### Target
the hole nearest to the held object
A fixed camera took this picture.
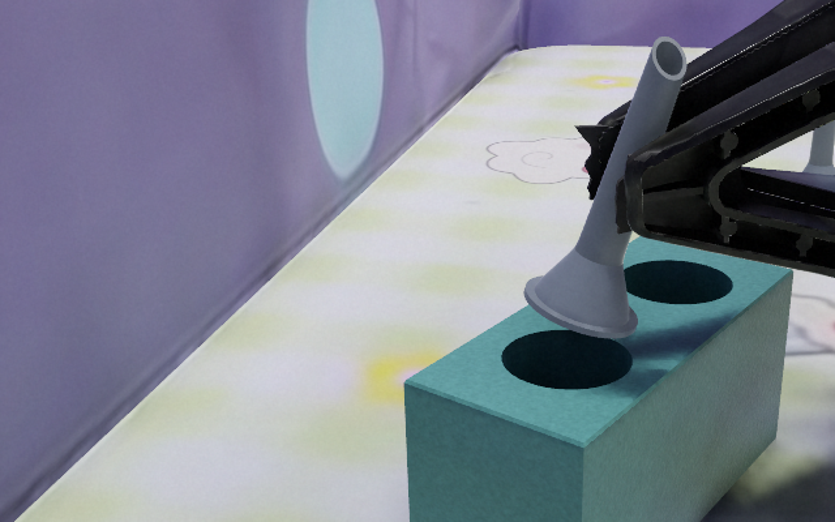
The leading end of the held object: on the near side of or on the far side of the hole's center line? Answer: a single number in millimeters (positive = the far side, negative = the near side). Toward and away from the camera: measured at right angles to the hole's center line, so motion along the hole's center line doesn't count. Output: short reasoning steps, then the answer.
Leading end at (579, 308), hole at (566, 358)
Gap along the axis ≈ 10.2 mm
Pushed straight in, it lands at (578, 360)
Its miss has a component of 2.2 px to the near side
Scale that way ≈ 2.57 px/mm
Offset = 2.2 / 2.57 = 0.9 mm
Answer: -0.9
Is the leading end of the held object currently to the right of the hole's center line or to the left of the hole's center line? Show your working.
Leading end at (579, 308), hole at (566, 358)
Gap along the axis ≈ 10.2 mm
Pushed straight in, it lands at (578, 360)
Its miss has a component of 11.9 px right
Scale that way ≈ 5.65 px/mm
Offset = 11.9 / 5.65 = 2.1 mm
Answer: Right
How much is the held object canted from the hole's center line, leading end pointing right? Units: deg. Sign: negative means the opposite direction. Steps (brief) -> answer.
Leading end at (579, 308)
30 mm back along its center line: (636, 149)
If it were straight, that would be at (583, 142)
The difference has a component of 53.2 px right
At about 6.18 px/mm, that's 53.2 / 6.18 = 8.6 mm
Its top leans asin(8.6 / 30) = 17° that way, so its leading end points left
Answer: -17
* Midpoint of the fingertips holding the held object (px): (613, 177)
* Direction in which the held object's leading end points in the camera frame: [-0.25, 0.89, 0.39]
